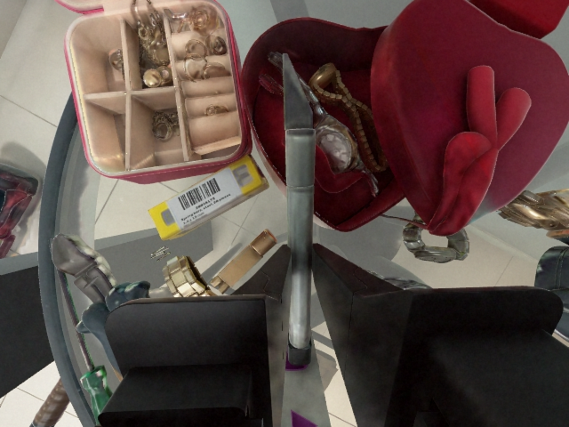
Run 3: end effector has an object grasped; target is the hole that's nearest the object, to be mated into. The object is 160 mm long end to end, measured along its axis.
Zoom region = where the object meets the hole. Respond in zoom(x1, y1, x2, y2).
zoom(250, 290, 350, 390)
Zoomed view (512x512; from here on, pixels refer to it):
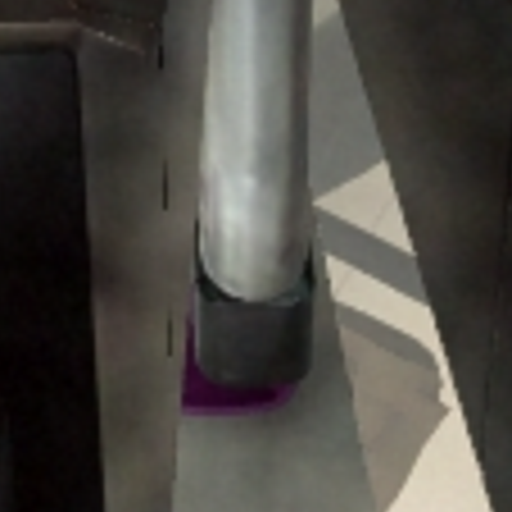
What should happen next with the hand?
Move the object 4 mm left. Then push it straight in.
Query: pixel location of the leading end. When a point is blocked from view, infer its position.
x=252, y=336
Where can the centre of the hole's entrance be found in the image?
x=224, y=343
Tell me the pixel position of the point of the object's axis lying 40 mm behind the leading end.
x=253, y=80
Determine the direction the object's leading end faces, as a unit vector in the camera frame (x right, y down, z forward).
[0.02, 0.94, 0.33]
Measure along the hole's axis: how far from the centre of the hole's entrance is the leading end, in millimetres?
2 mm
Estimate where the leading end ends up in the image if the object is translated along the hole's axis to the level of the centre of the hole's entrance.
x=253, y=346
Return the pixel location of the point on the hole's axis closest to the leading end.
x=224, y=333
